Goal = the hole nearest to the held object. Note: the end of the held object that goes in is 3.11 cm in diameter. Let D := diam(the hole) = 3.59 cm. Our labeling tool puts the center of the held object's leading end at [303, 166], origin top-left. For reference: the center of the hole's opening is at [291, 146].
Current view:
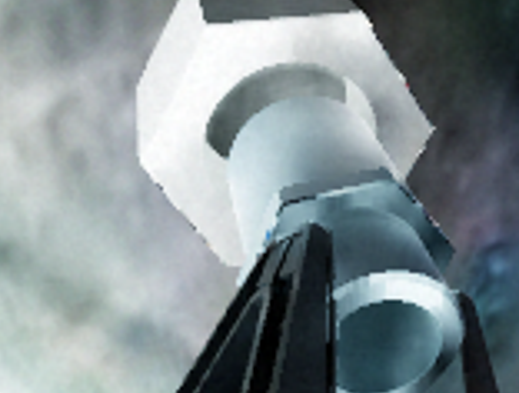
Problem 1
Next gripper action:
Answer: Shift the held object 4.7 mm closer to the camera. Then push it straight in.
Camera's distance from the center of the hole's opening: 17.0 cm
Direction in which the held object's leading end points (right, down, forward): [-0.27, -0.33, 0.90]
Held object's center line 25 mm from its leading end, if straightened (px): [330, 225]
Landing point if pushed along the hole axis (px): [302, 164]
